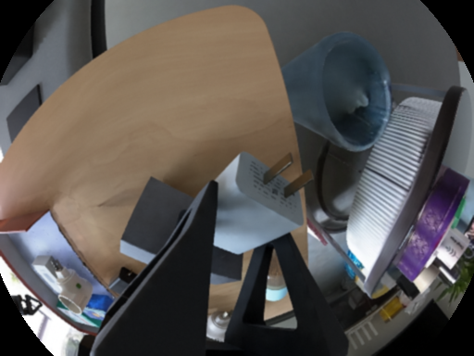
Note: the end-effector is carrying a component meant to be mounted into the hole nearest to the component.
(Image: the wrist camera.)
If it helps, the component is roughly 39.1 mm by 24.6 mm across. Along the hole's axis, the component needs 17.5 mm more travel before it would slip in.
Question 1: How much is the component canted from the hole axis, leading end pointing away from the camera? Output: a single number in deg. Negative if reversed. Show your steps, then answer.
If it were straight, the component would be seen about 37° from end-on
It's seen about 37° from end-on
Its rear end leans 37 - 37 = 0°
So: 0
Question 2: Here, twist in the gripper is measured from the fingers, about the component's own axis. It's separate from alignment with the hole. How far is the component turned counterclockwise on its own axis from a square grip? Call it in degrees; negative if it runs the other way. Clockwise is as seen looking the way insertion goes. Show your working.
Across its leading end, its midline runs from (189, 214) to (243, 239)
Square in the fingers, that would run from (189, 214) to (243, 238)
So it's rolled about 1° clockwise
So: -1
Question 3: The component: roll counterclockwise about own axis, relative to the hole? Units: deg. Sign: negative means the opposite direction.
-3
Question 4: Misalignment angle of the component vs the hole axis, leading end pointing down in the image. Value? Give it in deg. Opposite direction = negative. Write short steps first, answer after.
Leading end at (218, 228)
50 mm back along its center line: (278, 186)
If it were straight, that would be at (277, 186)
The difference has a component of 0.1 px up in the image
At about 2.34 px/mm, that's 0.1 / 2.34 = 0.0 mm
Its rear end leans asin(0.0 / 50) = 0° that way
So: 0
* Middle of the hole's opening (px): (203, 234)
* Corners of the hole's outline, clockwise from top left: (181, 207), (229, 228), (225, 259), (171, 240)
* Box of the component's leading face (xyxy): [183, 198, 245, 256]
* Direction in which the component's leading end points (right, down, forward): [-0.58, 0.54, 0.61]
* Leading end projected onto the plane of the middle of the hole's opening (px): (205, 236)
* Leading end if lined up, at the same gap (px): (215, 225)
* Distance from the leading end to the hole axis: 2.3 mm
